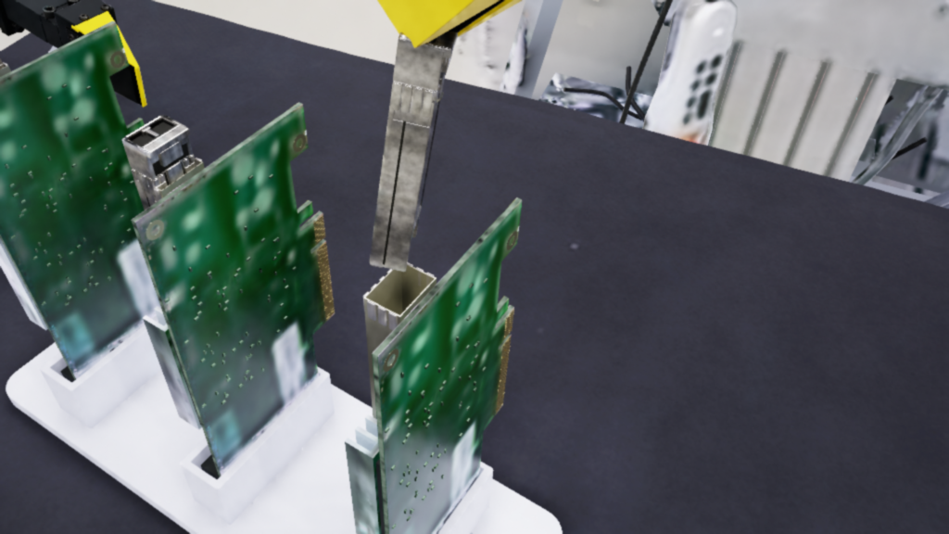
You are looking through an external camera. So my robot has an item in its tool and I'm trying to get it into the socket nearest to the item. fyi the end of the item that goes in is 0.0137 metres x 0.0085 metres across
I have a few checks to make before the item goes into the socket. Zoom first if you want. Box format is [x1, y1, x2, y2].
[190, 70, 560, 440]
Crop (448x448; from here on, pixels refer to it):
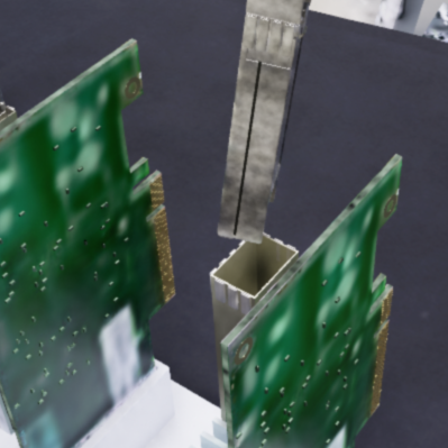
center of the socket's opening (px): [255, 263]
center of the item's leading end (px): [245, 219]
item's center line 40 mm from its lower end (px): [273, 40]
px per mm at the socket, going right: 5.3
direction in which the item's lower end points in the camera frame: [-0.18, 0.73, 0.66]
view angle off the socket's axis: 43.2°
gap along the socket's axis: 4.8 mm
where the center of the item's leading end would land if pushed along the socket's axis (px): [246, 237]
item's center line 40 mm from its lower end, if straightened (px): [239, 44]

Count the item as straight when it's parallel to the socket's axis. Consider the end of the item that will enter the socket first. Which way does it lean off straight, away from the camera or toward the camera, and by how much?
Toward the camera, 2.4°

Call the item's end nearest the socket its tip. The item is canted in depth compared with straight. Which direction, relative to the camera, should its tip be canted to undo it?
Away from the camera

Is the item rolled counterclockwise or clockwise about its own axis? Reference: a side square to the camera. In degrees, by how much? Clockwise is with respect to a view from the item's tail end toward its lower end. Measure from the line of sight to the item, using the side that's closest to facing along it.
clockwise, 6.3°

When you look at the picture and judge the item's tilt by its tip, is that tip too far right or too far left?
The tip is too far left.

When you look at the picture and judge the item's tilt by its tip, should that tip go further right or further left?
The tip should go further right.

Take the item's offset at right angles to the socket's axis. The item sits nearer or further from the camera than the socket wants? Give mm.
Further, 7.1 mm.

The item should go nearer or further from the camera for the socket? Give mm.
Nearer, 7.1 mm.

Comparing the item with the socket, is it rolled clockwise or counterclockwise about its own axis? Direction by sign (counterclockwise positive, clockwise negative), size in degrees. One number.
23.8

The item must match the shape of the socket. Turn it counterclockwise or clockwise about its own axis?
clockwise
